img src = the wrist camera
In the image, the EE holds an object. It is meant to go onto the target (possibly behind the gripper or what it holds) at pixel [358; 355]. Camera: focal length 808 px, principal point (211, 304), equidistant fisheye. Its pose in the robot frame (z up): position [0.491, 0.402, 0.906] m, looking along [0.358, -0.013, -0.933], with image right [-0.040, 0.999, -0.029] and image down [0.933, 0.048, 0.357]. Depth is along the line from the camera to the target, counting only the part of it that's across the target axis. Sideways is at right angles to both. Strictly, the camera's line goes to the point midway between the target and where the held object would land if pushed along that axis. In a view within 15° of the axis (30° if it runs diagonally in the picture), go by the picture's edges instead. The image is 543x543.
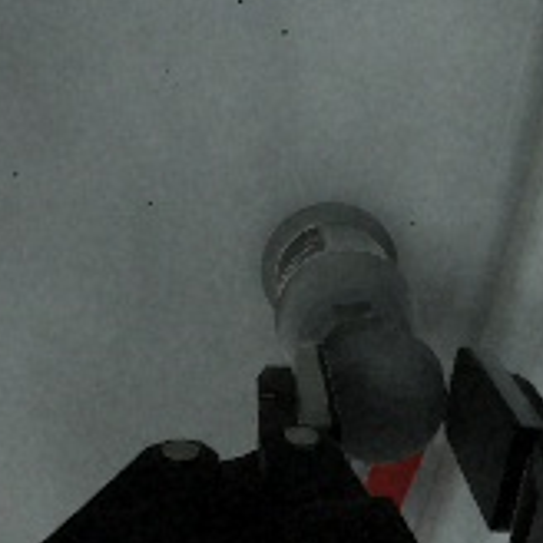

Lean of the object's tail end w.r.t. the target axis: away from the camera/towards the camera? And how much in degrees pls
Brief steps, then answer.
Leading end at (378, 391)
10 mm back along its center line: (386, 413)
If it were straight, that would be at (385, 413)
The difference has a component of 0.5 px away from the camera
At about 4.13 px/mm, that's 0.5 / 4.13 = 0.1 mm
Its tail end leans asin(0.1 / 10) = 1° that way, so its leading end points towards the camera
Answer: 1 degree away
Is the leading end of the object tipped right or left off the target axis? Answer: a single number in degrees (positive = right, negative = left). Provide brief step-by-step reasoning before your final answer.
Leading end at (378, 391)
10 mm back along its center line: (386, 413)
If it were straight, that would be at (385, 413)
The difference has a component of 0.3 px right
At about 4.8 px/mm, that's 0.3 / 4.8 = 0.1 mm
Its tail end leans asin(0.1 / 10) = 1° that way, so its leading end points left
Answer: -1
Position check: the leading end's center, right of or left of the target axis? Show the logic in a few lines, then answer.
Leading end at (378, 391), target at (358, 355)
Gap along the axis ≈ 23.5 mm
Pushed straight on, it lands at (363, 347)
Its miss has a component of 6.9 px right
Scale that way ≈ 4.06 px/mm
Offset = 6.9 / 4.06 = 1.7 mm
Answer: right
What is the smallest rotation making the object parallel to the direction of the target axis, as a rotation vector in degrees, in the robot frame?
[1, 0, 0]
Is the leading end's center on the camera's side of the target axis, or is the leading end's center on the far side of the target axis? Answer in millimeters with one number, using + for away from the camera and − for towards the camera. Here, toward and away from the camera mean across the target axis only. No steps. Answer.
-1.7
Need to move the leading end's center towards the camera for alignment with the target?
no
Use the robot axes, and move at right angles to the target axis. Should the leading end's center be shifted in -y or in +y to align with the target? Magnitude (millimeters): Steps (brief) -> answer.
Move right ≈ -1.7 mm, along [-0.40, 0.92, 0.00]
Move away from the camera ≈ 1.7 mm, along [0.92, 0.40, 0.00]
y: -1.7 × 0.92 + 1.7 × 0.4 = -0.9 mm
Answer: 0.9 mm -y
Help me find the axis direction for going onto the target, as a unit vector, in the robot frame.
[0.00, 0.00, -1.00]
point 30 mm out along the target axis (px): (377, 414)
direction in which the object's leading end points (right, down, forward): [0.02, -0.37, 0.93]
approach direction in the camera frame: [0.03, -0.36, 0.93]
